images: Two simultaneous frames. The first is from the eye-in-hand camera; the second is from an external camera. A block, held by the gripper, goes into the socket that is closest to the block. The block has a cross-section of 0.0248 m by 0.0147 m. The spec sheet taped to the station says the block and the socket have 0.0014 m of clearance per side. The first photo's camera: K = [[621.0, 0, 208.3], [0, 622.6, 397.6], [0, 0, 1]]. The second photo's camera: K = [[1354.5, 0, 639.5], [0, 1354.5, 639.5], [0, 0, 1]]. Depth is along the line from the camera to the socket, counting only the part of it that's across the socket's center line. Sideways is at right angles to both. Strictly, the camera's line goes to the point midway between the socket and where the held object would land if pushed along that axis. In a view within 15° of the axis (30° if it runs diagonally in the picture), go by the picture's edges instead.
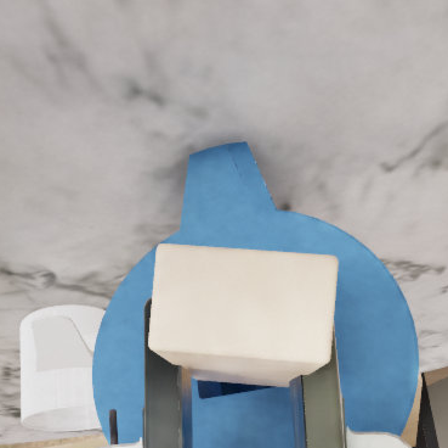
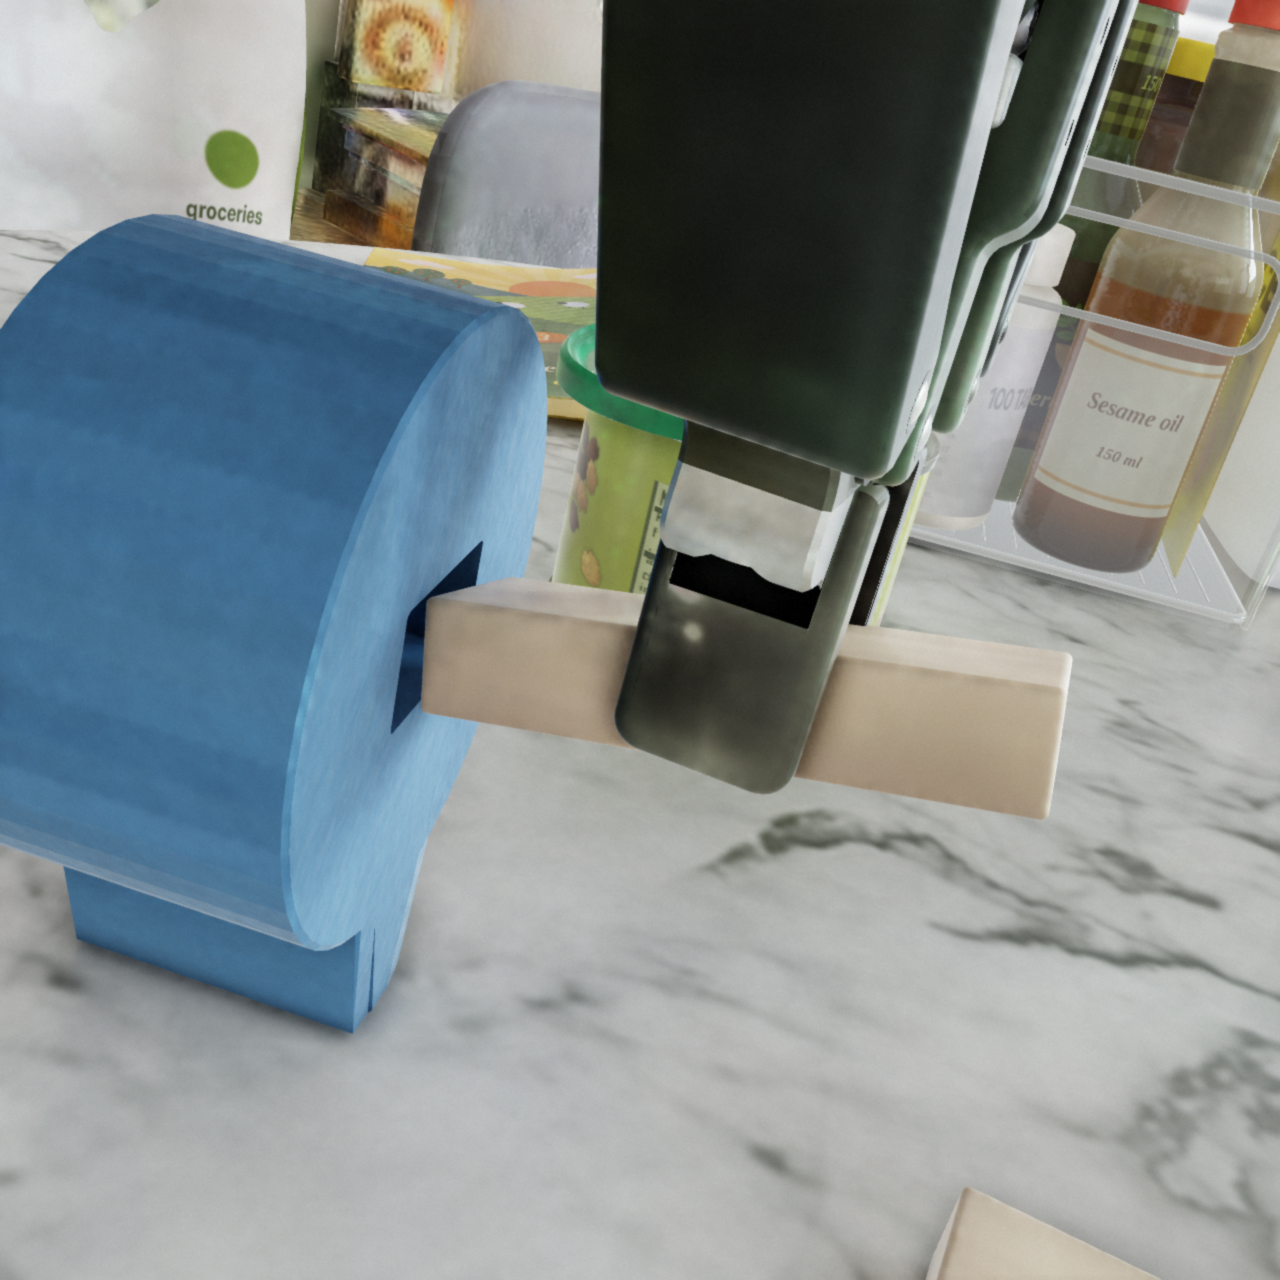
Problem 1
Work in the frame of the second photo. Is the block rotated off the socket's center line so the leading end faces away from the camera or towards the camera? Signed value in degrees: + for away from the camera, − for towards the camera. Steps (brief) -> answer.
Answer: If it were straight, the block would be seen about 76° from end-on
It's seen about 65° from end-on
Its back end leans 76 - 65 = 11° towards the camera, so its leading end points away from the camera
Answer: +11
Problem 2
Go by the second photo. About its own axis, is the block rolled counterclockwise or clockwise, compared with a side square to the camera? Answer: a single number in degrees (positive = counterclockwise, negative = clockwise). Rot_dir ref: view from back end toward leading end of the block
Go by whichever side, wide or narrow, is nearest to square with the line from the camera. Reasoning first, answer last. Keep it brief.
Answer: Across its leading end, its midline runs from (462, 694) to (469, 585)
Square to the camera, that would run from (457, 695) to (474, 585)
So it's rolled about 13° counterclockwise
Answer: +13
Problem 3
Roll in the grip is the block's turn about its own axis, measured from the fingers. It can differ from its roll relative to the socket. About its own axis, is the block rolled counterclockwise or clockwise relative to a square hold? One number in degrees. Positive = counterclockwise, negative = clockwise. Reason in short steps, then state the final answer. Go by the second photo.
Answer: Across its leading end, its midline runs from (462, 694) to (469, 585)
Square in the fingers, that would run from (465, 692) to (465, 586)
So it's rolled about 7° clockwise
Answer: -7
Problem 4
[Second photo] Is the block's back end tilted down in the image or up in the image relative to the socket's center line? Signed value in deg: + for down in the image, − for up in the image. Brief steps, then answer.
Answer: Leading end at (465, 640)
50 mm back along its center line: (841, 698)
If it were straight, that would be at (833, 752)
The difference has a component of 52.5 px up in the image
At about 8.08 px/mm, that's 52.5 / 8.08 = 6.5 mm
Its back end leans asin(6.5 / 50) = 7° that way, so its leading end points down in the image
Answer: -7
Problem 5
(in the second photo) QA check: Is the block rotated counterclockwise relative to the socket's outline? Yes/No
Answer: No
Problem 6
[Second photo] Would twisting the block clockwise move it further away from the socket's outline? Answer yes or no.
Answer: Yes
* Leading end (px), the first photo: (244, 355)
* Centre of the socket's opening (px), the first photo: (246, 358)
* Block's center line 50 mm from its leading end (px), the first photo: (243, 328)
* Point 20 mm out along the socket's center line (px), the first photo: (234, 334)
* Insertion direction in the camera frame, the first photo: [0.20, 0.22, 0.96]
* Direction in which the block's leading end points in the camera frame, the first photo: [0.06, 0.03, 1.00]
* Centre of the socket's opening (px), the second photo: (439, 632)
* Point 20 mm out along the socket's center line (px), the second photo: (582, 676)
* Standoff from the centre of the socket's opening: 3.7 mm
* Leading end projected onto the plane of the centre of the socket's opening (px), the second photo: (439, 632)
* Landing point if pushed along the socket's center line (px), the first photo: (246, 359)
